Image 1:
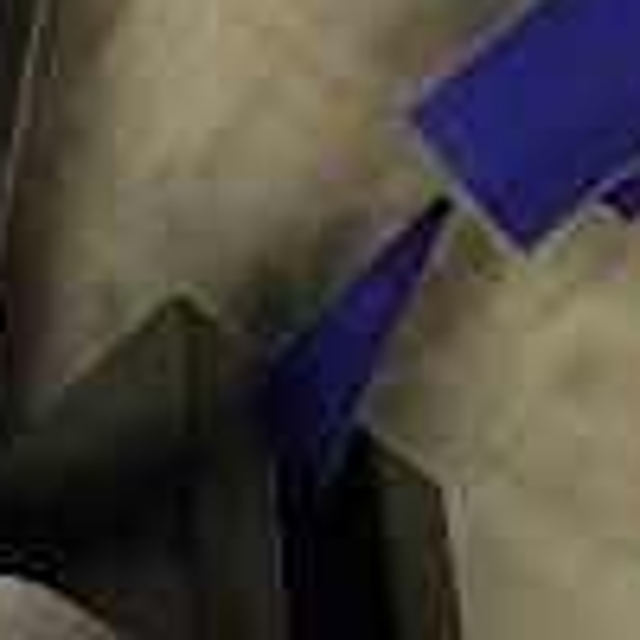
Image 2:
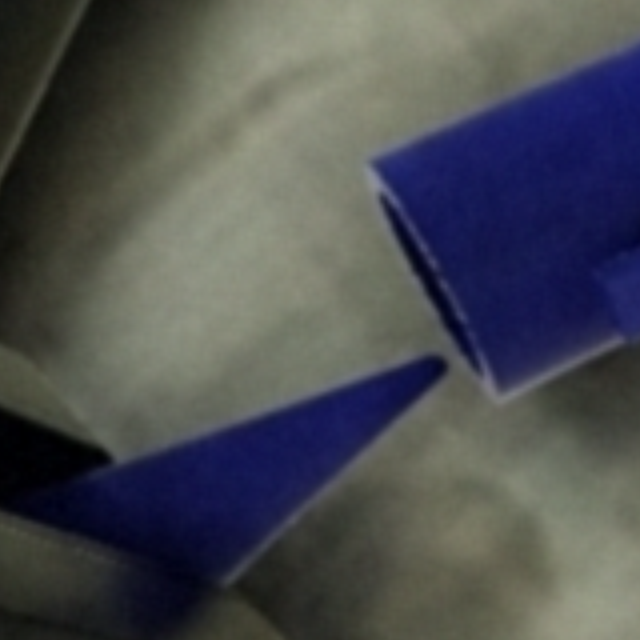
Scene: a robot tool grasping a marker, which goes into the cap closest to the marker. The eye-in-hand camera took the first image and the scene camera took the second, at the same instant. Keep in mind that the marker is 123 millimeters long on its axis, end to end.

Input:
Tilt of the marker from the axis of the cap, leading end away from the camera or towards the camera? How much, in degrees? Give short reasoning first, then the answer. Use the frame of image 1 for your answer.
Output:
If it were straight, the marker would be seen about 90° from end-on
It's seen about 89° from end-on
Its back end leans 90 - 89 = 1° towards the camera, so its leading end points away from the camera
So: 1° away

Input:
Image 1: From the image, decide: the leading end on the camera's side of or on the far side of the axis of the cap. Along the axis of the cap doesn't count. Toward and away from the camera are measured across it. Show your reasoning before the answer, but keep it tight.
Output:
Image 1: leading end at (448, 196), cap at (462, 185)
Image 2: leading end at (443, 361), cap at (432, 287)
Let g be the gap along the axis, d the offset away from image 1's camera, and s the offset downward in image 1
s ≈ -0.1 mm
In image 1 it looks 1.1 mm out along the axis: 1.0 g = 1.1
In image 2 it looks 3.2 mm across the axis (down is positive): 0.9 d + 0.44 s = 3.2
Solving: g = 1.1 mm, d = 3.6 mm
So: far side

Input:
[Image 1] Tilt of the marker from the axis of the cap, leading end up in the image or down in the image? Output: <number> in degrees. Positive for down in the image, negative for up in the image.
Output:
-13
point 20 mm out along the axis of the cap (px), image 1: (217, 401)
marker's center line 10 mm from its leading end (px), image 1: (355, 327)
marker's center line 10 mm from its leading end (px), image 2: (264, 470)
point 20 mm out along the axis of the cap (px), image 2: (15, 481)
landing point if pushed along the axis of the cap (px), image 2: (464, 351)
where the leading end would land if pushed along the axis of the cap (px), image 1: (461, 184)

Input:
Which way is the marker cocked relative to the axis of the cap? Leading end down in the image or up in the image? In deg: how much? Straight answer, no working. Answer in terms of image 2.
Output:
5° up

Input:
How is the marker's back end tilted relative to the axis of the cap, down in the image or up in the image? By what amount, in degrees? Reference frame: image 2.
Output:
5° down
